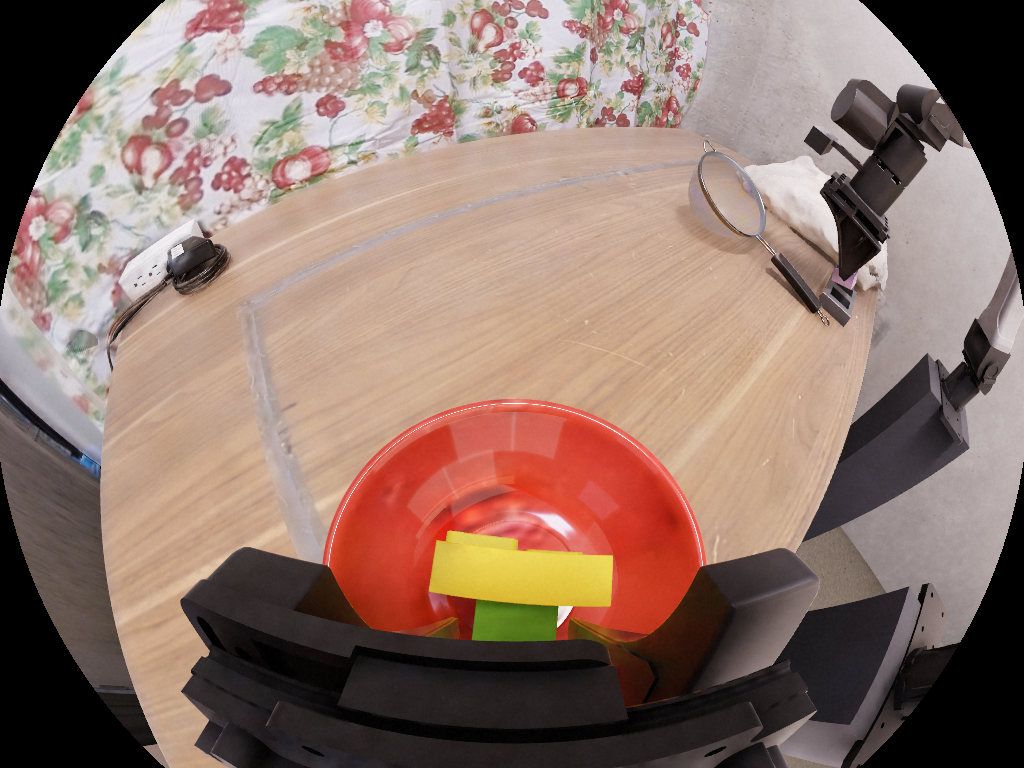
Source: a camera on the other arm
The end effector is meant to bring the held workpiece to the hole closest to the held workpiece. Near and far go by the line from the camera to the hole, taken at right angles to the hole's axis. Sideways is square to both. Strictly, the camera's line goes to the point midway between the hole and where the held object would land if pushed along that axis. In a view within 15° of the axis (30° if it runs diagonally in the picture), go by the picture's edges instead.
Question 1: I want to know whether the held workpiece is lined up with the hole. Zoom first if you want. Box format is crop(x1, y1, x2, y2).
crop(780, 250, 880, 350)
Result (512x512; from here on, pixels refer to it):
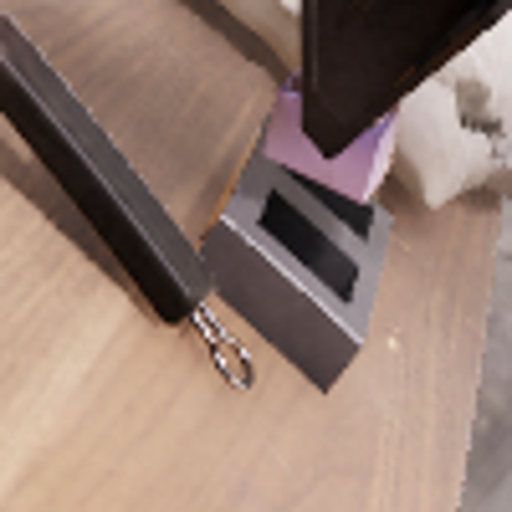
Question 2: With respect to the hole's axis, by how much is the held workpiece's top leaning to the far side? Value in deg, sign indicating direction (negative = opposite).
-6
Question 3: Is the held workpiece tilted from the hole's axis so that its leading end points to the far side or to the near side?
Far side
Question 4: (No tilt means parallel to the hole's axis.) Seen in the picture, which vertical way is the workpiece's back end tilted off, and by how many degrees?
Up, 19°
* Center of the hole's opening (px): [310, 245]
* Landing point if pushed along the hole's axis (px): [289, 215]
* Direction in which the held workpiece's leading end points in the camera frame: [0.22, 0.73, 0.65]
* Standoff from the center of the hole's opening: 20 mm
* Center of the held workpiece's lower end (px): [326, 162]
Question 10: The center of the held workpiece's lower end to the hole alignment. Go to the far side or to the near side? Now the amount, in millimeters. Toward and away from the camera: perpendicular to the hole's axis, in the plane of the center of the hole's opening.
Can't tell exactly from this view: somewhere between 16 mm to the near side and 3 mm to the far side. A closer look or another angle would help.
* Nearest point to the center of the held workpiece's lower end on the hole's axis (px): [347, 191]
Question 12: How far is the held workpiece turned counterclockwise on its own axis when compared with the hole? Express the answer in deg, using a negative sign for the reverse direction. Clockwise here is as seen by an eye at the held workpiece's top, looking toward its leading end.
-7
